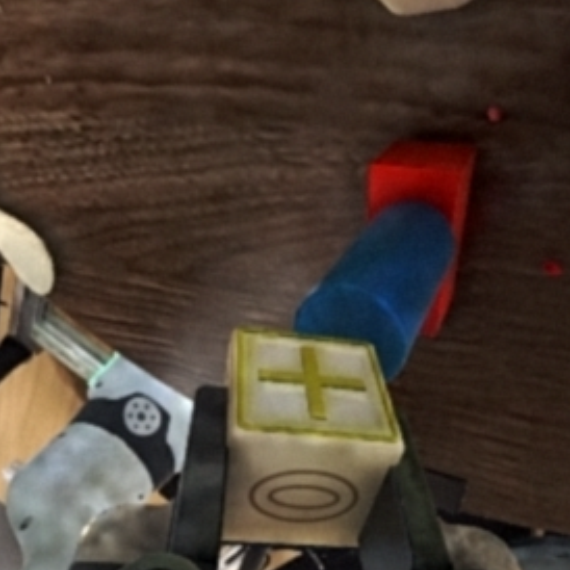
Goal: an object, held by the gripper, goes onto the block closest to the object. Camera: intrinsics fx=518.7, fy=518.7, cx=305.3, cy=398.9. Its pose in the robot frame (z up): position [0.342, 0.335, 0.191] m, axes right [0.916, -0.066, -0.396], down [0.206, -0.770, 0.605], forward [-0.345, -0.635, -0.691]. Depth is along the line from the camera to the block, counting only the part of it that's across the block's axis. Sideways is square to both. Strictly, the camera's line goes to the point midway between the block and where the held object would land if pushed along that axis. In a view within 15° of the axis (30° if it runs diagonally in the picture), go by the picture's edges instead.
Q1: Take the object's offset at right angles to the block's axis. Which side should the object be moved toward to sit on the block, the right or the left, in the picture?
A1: right
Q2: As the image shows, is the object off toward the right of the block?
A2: No
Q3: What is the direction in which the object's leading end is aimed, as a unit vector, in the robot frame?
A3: [-0.46, 0.02, -0.89]
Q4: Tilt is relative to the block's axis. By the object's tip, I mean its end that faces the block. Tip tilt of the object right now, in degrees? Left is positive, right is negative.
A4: +24°
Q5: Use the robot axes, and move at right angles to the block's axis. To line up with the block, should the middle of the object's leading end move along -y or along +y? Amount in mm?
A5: 0 mm
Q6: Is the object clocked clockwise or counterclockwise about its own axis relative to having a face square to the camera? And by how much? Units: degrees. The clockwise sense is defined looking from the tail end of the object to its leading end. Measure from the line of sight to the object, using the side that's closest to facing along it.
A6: 14° clockwise
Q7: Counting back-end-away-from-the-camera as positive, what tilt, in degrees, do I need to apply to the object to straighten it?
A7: 13 degrees
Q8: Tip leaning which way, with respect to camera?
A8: Away from the camera.
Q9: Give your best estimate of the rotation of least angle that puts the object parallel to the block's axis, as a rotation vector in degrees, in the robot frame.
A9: [-1, -27, 0]
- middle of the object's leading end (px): (291, 389)
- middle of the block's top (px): (346, 342)
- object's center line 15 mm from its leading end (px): (295, 436)
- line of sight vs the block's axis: 39°
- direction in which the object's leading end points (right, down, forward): [-0.07, -0.65, 0.76]
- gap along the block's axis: 21 mm
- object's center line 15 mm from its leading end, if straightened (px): (260, 433)
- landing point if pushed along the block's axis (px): (327, 338)
